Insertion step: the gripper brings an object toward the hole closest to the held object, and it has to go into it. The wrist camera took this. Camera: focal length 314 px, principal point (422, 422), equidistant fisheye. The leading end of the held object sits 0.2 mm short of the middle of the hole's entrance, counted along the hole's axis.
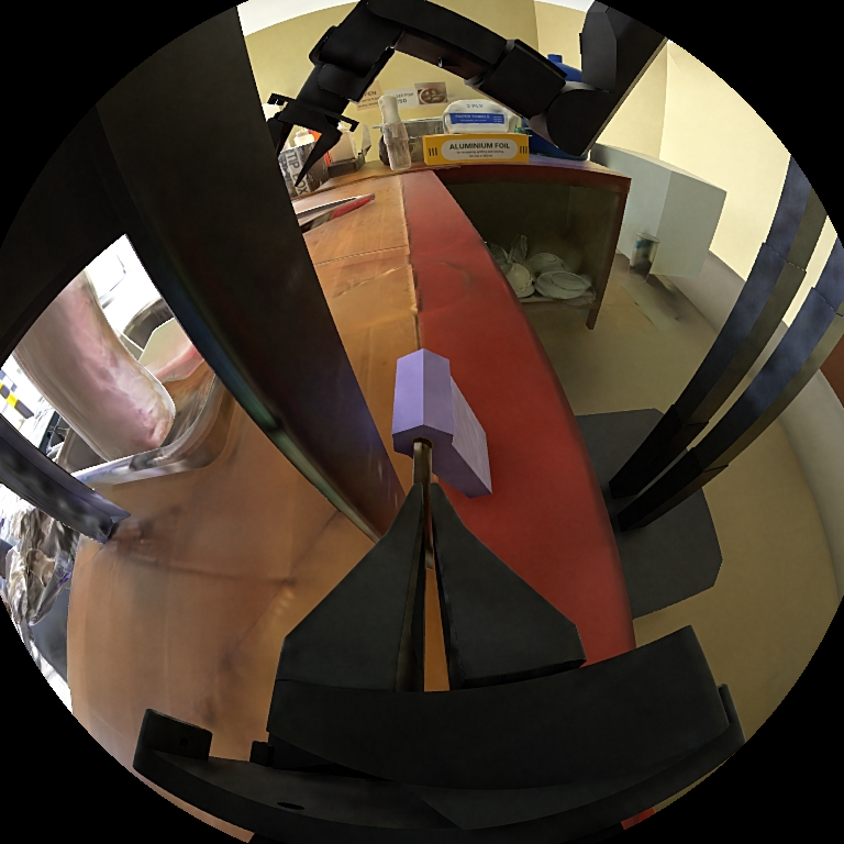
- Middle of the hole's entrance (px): (422, 443)
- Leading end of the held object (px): (422, 446)
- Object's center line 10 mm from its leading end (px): (422, 467)
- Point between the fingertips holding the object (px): (426, 495)
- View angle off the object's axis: 58°
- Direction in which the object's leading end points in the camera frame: [0.00, -0.80, 0.60]
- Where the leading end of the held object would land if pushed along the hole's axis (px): (422, 446)
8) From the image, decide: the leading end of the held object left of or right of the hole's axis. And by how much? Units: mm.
0 mm
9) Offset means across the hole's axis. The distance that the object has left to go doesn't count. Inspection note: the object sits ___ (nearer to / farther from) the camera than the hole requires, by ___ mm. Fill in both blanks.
Farther from, 2 mm
